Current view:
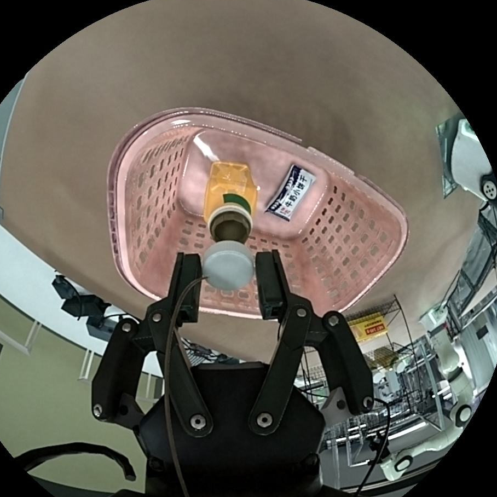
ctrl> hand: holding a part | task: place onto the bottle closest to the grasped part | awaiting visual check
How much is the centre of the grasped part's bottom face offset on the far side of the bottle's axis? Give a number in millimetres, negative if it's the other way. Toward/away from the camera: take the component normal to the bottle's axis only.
+2.9
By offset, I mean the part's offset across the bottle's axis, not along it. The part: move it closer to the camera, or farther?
Closer
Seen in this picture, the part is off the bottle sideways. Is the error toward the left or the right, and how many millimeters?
Toward the left, 2.6 mm
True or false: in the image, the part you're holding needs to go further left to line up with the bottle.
False
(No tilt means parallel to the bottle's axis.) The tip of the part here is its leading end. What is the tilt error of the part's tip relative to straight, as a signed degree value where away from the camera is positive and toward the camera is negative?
+5°
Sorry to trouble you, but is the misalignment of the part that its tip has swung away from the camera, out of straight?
Yes
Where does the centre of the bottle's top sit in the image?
[230, 234]
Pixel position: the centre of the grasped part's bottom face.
[228, 262]
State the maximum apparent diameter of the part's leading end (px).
51 px
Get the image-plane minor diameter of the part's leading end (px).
40 px
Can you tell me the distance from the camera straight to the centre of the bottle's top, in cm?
17.3 cm
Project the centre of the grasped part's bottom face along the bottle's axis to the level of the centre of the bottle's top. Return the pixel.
[227, 237]
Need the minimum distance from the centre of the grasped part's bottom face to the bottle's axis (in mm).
3.9 mm
